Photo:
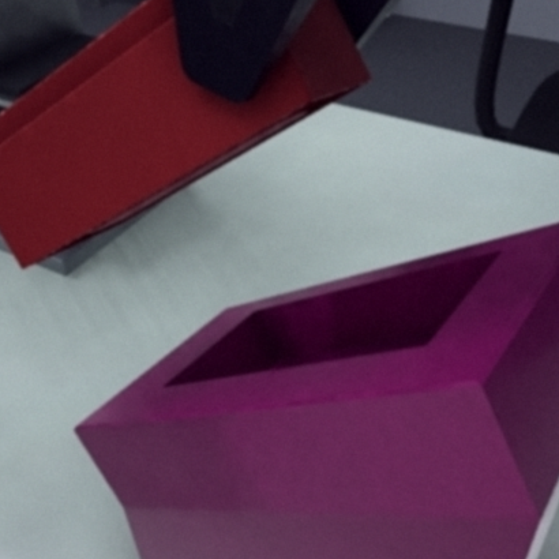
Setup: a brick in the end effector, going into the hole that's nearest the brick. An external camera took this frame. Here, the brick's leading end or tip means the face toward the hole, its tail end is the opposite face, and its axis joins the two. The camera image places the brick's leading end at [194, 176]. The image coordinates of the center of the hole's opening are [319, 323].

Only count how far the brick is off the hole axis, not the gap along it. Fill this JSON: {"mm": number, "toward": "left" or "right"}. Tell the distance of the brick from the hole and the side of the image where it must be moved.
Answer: {"mm": 8.2, "toward": "right"}
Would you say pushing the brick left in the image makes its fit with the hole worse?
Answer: Yes
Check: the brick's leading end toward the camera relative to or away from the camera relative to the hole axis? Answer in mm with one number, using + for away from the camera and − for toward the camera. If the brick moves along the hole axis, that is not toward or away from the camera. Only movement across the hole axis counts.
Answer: -3.0
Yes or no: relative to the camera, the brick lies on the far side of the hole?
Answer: No
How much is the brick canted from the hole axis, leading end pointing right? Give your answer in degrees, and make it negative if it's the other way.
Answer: 1
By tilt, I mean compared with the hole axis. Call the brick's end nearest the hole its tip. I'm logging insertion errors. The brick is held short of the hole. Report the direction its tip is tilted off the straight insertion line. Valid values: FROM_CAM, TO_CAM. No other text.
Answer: TO_CAM
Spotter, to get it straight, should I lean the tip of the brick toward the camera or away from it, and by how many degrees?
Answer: Away from the camera, 5°
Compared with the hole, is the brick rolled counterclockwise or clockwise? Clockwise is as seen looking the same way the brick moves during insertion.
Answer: Counterclockwise
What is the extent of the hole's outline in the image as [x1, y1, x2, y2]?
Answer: [161, 249, 503, 387]
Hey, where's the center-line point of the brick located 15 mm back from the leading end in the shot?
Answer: [151, 97]
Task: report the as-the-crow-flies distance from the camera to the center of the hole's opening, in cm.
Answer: 13.8 cm
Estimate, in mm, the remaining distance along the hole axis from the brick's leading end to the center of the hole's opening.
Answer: 35.4 mm
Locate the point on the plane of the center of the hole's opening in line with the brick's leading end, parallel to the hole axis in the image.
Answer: [283, 347]
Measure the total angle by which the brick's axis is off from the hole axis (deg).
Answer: 5
